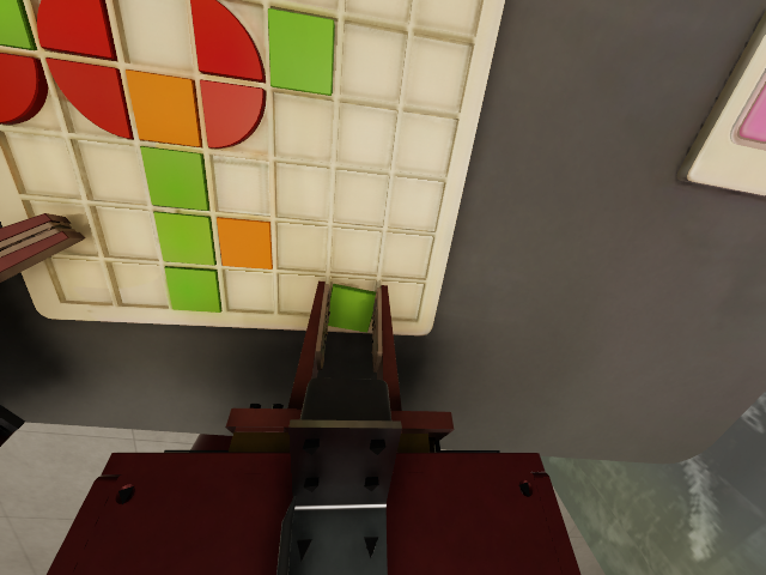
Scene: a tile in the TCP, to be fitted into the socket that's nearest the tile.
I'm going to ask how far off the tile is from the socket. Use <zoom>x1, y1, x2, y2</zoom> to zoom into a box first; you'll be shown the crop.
<zoom>300, 260, 420, 380</zoom>
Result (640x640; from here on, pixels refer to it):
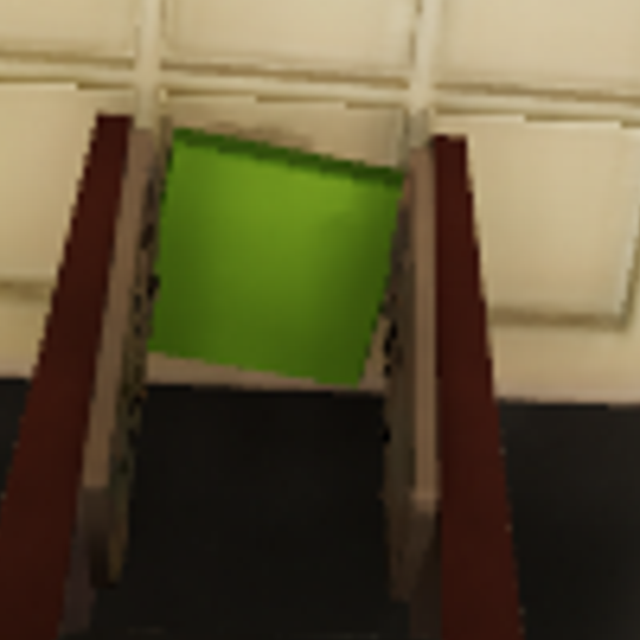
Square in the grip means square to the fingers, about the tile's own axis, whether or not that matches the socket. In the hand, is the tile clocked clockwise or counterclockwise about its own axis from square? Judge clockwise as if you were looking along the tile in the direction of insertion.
Clockwise
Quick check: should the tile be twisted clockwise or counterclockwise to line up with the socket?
counterclockwise
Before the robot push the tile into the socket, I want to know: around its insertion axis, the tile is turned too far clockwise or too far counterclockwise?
Too far clockwise
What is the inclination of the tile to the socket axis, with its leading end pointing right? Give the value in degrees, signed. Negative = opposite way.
0
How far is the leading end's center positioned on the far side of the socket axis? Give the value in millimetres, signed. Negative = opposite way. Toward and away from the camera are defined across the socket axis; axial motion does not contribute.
4.9
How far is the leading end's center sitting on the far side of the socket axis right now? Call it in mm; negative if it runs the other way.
4.9
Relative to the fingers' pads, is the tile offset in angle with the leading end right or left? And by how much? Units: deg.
Unclear from this view: somewhere between 18° left and 19° right. A closer look or another angle would help.
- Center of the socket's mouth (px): (273, 209)
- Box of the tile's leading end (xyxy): [133, 124, 412, 369]
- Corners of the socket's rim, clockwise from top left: (156, 87), (408, 109), (380, 322), (144, 305)
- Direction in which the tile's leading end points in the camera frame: [-0.07, -0.43, 0.90]
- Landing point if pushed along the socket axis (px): (270, 249)
